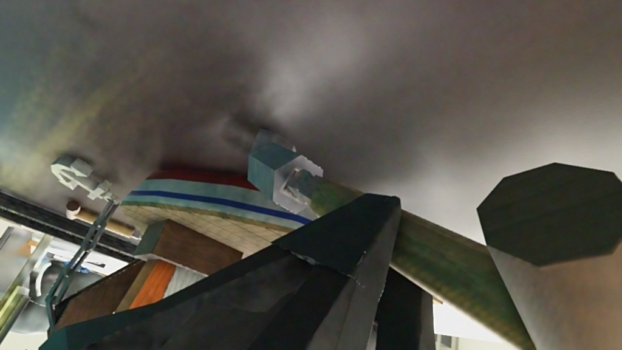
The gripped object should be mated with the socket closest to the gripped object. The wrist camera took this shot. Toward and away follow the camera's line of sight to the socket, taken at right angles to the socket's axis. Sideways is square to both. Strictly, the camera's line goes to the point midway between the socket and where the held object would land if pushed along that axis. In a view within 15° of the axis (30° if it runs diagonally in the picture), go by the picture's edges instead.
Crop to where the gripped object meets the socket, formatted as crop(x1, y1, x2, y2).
crop(250, 140, 350, 240)
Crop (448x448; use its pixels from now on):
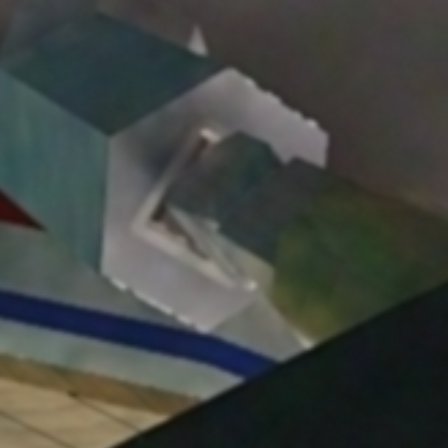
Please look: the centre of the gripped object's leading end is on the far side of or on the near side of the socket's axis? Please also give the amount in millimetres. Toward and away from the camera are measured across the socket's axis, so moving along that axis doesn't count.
2.5 mm to the near side
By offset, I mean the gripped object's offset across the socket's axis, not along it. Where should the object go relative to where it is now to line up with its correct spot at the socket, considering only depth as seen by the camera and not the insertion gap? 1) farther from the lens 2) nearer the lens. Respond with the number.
1
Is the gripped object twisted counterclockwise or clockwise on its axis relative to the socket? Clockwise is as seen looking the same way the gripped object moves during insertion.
Clockwise
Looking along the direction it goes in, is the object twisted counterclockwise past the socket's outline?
No.
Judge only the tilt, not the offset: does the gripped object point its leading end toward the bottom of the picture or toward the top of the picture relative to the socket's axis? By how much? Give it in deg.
1.3° down
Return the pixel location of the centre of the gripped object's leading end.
[213, 192]
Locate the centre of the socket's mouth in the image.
[217, 202]
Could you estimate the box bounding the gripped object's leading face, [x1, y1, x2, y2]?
[155, 131, 268, 252]
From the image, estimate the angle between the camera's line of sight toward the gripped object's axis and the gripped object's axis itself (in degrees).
28.9
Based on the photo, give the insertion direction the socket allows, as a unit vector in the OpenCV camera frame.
[-0.44, -0.23, 0.87]
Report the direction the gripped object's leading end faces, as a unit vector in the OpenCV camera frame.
[-0.46, -0.21, 0.86]
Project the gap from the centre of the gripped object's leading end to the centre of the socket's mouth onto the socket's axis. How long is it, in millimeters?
2.9 mm
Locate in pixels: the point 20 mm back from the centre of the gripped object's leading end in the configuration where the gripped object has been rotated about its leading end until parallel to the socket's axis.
[308, 250]
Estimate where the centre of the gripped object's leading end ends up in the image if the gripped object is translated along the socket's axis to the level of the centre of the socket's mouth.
[201, 185]
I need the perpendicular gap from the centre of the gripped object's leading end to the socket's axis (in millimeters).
2.6
